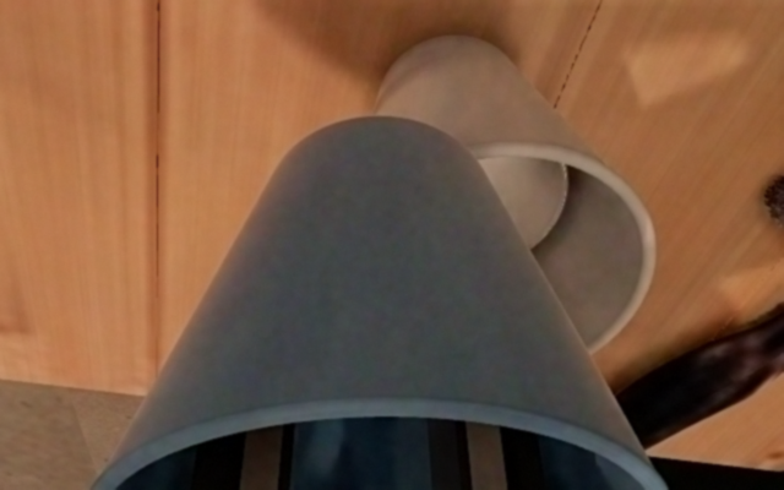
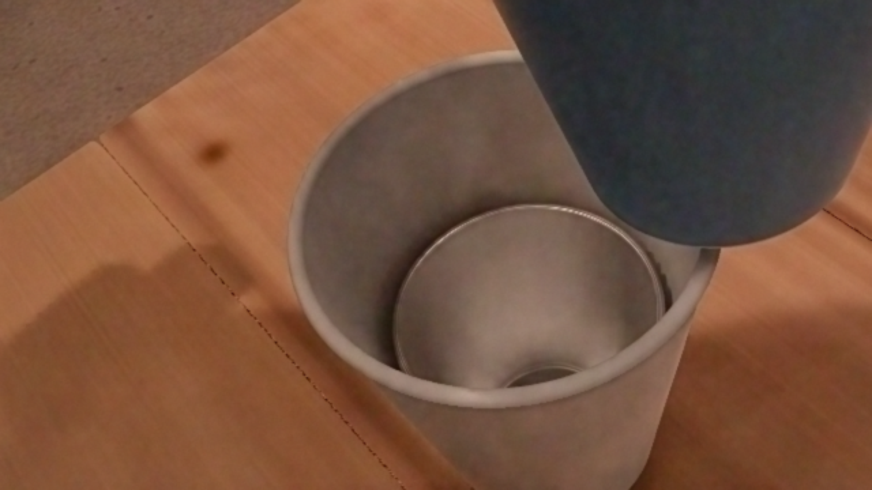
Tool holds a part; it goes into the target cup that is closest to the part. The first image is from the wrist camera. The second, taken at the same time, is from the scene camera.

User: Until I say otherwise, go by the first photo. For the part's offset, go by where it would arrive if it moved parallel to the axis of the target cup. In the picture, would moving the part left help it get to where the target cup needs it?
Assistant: No
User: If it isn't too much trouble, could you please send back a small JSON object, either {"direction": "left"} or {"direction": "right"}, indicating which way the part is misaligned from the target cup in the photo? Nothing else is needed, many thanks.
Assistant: {"direction": "left"}
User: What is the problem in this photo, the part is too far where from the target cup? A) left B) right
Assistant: A
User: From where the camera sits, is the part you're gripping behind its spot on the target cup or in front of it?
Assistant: In front
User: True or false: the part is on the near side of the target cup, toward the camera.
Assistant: True
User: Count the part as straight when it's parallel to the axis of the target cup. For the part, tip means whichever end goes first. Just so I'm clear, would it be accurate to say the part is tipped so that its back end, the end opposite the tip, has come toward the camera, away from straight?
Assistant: No
